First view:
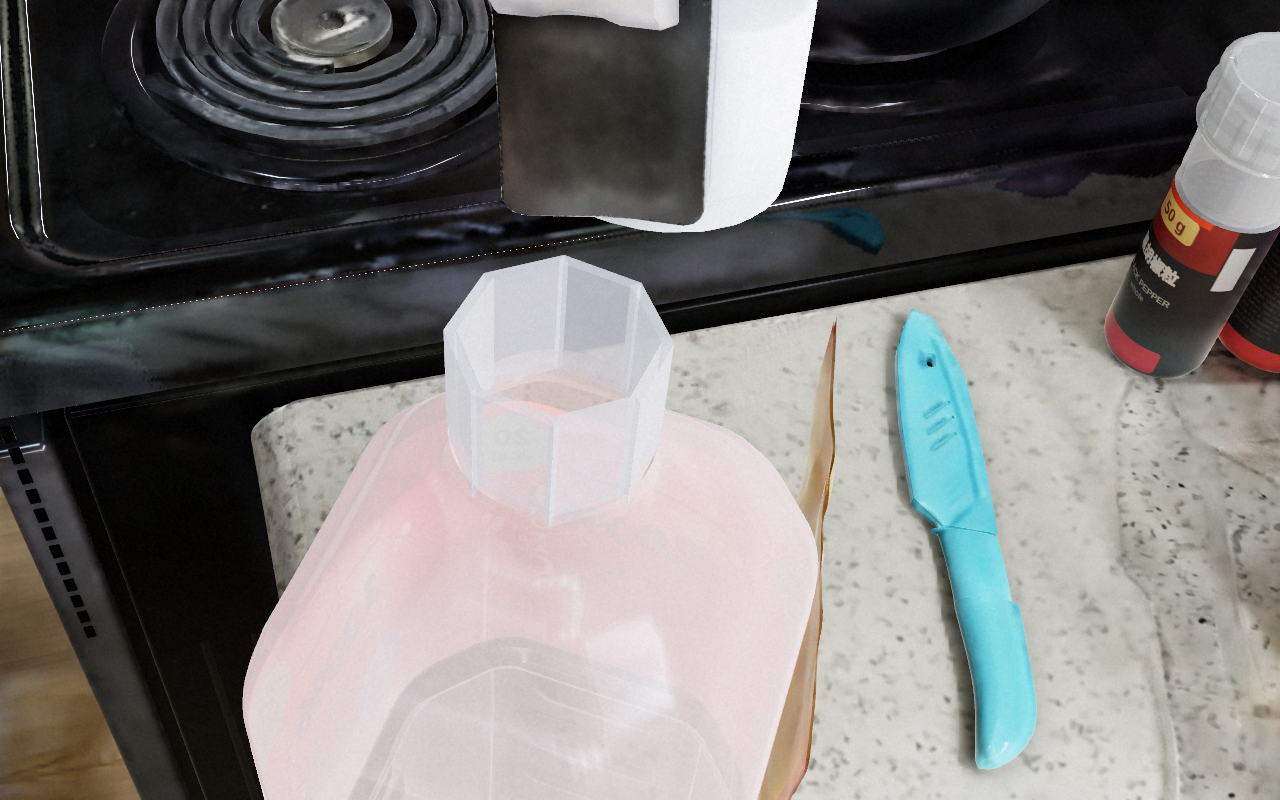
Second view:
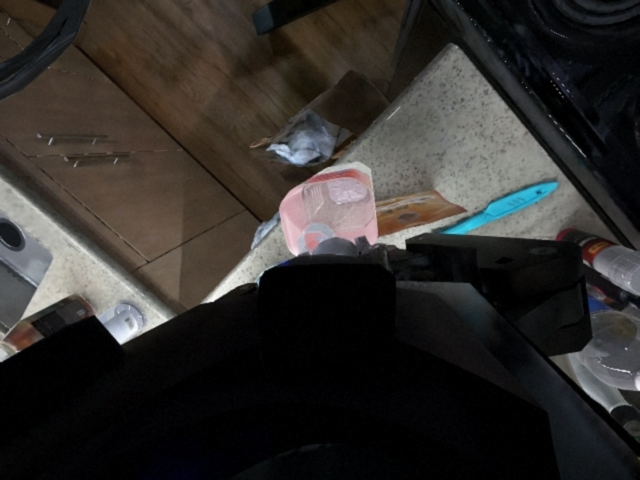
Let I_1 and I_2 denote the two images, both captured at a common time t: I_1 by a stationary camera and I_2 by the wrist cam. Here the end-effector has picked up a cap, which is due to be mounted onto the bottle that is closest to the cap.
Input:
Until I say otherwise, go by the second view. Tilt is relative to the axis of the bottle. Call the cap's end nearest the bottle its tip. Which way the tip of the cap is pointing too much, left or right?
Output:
It points too much to the left.
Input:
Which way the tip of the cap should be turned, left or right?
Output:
It should be turned to the right.
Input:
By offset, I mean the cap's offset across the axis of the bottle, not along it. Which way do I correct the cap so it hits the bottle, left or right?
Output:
left
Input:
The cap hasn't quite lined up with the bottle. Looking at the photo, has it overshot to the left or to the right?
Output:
It has overshot to the right.
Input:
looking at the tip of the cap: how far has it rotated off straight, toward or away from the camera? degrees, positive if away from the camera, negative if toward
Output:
+3.1°
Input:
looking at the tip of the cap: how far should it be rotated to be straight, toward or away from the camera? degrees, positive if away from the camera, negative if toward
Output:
-3.1°
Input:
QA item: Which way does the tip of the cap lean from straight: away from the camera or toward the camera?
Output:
The tip leans 3.1° away from the camera.
